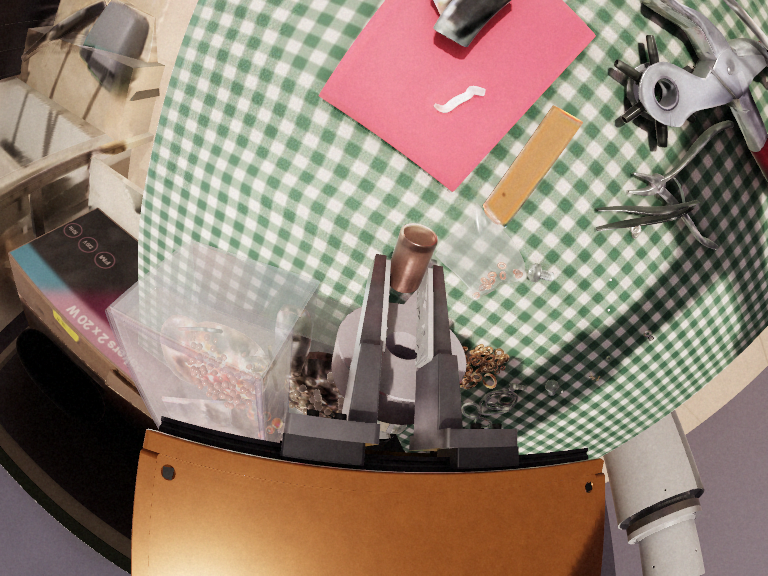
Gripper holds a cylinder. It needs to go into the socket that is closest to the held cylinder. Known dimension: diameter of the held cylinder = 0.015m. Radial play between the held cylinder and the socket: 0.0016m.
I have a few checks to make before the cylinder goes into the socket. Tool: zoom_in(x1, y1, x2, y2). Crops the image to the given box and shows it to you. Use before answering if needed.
zoom_in(260, 210, 480, 430)
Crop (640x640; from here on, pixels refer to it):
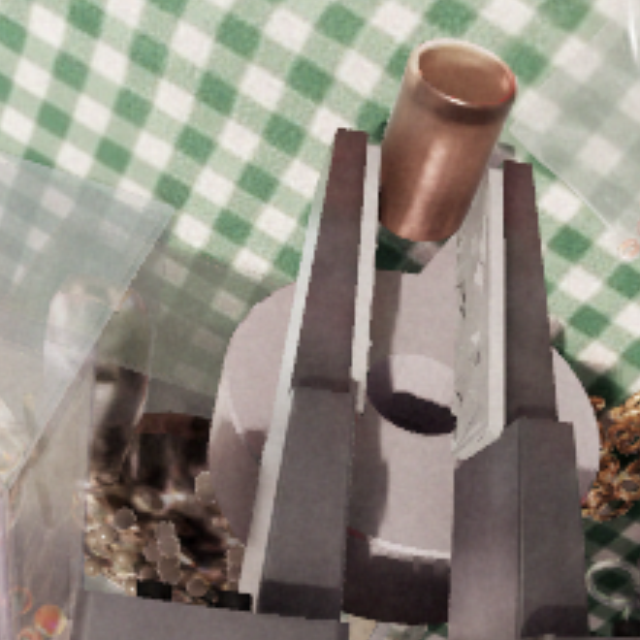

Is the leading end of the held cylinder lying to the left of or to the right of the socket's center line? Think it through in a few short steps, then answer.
Leading end at (413, 208), socket at (419, 393)
Gap along the axis ≈ 29.8 mm
Pushed straight in, it lands at (365, 353)
Its miss has a component of 64.6 px to the left
Scale that way ≈ 6.12 px/mm
Offset = 64.6 / 6.12 = 10.6 mm
Answer: Left

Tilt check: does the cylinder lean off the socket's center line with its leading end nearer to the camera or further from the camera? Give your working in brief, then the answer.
If it were straight, the cylinder would be seen about 57° from end-on
It's seen about 48° from end-on
Its tail end leans 57 - 48 = 9° nearer to the camera, so its leading end points further from the camera
Answer: Further

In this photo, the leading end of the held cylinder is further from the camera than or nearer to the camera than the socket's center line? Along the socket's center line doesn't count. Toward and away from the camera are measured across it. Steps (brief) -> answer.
Leading end at (413, 208), socket at (419, 393)
Gap along the axis ≈ 29.8 mm
Pushed straight in, it lands at (365, 353)
Its miss has a component of 19.0 px further from the camera
Scale that way ≈ 4.1 px/mm
Offset = 19.0 / 4.1 = 4.6 mm
Answer: Further

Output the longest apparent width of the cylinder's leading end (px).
103 px

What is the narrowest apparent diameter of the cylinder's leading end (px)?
68 px

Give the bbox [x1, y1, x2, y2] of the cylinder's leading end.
[363, 173, 462, 246]

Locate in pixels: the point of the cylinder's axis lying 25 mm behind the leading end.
(463, 75)

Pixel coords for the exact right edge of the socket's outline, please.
(472, 412)

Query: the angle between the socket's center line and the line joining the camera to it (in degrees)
47 deg

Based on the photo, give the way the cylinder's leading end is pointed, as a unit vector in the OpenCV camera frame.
[-0.22, 0.69, 0.69]

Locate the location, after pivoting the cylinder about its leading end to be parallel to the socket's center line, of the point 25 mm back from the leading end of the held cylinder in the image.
(462, 59)
